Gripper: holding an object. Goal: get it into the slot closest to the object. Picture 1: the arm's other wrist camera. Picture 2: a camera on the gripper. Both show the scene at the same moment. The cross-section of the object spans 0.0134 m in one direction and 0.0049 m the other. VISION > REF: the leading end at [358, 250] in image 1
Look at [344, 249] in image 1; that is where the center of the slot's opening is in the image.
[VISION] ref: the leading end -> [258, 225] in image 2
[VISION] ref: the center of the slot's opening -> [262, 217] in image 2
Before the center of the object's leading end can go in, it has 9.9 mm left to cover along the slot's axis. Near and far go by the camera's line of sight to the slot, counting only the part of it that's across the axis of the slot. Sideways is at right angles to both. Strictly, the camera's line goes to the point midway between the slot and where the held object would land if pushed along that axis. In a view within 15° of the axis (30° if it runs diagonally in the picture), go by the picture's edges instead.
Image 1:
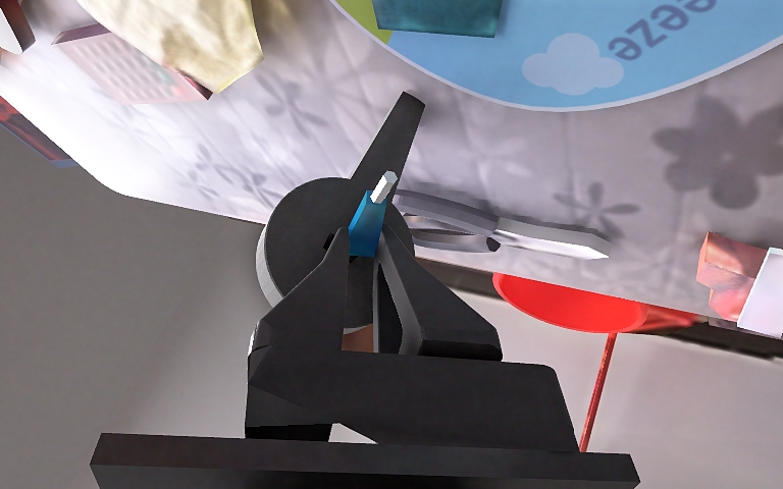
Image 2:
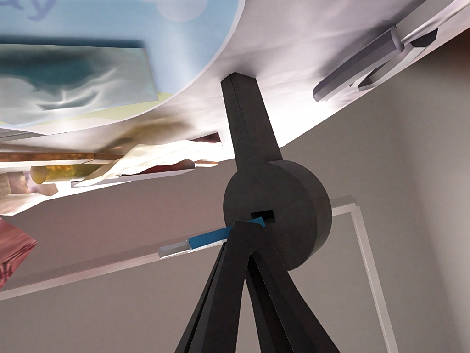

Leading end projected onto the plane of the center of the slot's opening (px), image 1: [350, 257]
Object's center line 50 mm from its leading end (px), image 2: [164, 252]
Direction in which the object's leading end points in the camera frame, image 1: [-0.21, 0.43, 0.88]
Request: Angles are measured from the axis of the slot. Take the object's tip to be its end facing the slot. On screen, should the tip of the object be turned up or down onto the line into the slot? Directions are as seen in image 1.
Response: up
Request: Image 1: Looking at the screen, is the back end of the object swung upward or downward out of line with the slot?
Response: upward
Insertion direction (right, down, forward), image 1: [-0.37, 0.28, 0.88]
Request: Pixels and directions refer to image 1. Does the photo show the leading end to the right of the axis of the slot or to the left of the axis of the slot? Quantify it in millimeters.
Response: Right, 3 mm
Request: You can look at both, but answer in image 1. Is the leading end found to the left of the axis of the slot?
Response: No
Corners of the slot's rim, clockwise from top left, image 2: [250, 213], [272, 209], [276, 222], [253, 225]
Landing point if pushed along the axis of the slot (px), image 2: [268, 220]
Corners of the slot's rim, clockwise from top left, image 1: [330, 232], [365, 251], [358, 266], [322, 247]
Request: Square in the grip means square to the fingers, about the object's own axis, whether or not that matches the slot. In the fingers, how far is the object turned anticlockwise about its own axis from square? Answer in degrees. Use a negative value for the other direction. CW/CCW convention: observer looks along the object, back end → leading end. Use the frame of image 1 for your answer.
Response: -1
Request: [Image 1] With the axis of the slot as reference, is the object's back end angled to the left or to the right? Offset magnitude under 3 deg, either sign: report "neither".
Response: Left
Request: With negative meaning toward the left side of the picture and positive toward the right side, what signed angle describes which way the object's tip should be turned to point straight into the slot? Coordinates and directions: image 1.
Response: -9°
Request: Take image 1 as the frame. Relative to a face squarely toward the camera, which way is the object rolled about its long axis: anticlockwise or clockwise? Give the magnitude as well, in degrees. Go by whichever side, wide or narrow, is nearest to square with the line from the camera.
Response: Anticlockwise, 14 deg
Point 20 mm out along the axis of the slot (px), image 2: [239, 227]
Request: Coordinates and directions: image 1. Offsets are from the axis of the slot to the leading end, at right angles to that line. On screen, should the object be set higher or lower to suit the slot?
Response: higher
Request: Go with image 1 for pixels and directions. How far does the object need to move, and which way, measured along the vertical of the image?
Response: 3 mm toward the top
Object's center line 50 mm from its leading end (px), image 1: [384, 180]
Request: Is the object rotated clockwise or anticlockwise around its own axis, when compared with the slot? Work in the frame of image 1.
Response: Anticlockwise
